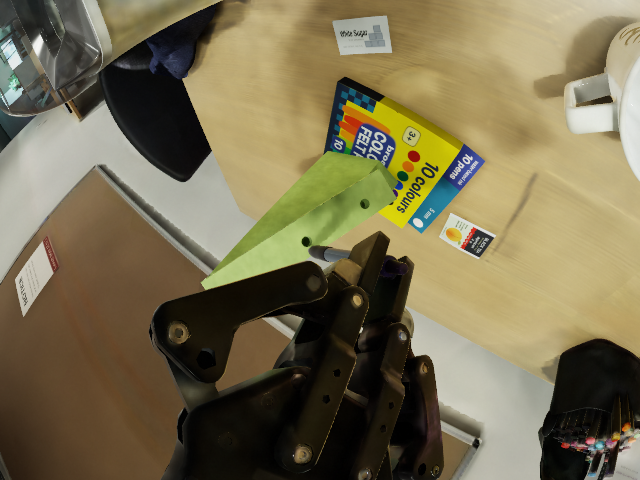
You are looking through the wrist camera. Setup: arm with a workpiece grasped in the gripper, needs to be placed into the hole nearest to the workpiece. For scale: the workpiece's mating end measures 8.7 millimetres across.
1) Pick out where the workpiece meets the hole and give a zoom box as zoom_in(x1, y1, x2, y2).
zoom_in(260, 210, 360, 310)
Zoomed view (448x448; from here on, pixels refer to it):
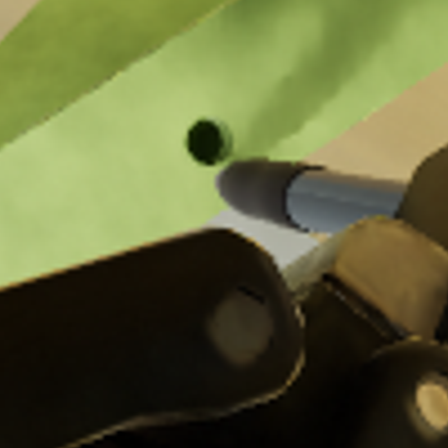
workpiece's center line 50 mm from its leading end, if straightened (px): [277, 194]
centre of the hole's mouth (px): [209, 141]
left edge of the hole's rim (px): [185, 141]
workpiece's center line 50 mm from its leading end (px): [310, 199]

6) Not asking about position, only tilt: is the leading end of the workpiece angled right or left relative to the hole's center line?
left

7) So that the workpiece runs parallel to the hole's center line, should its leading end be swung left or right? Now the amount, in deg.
right, 6°
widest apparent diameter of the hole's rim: 49 px
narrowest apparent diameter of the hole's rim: 48 px
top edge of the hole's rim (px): [209, 117]
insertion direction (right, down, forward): [-0.21, -0.01, 0.98]
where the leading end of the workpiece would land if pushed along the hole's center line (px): [220, 180]

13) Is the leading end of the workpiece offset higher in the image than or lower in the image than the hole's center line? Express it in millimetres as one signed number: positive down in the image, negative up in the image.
7.8

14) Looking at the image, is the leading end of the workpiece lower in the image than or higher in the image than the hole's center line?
lower
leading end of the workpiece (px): [222, 181]
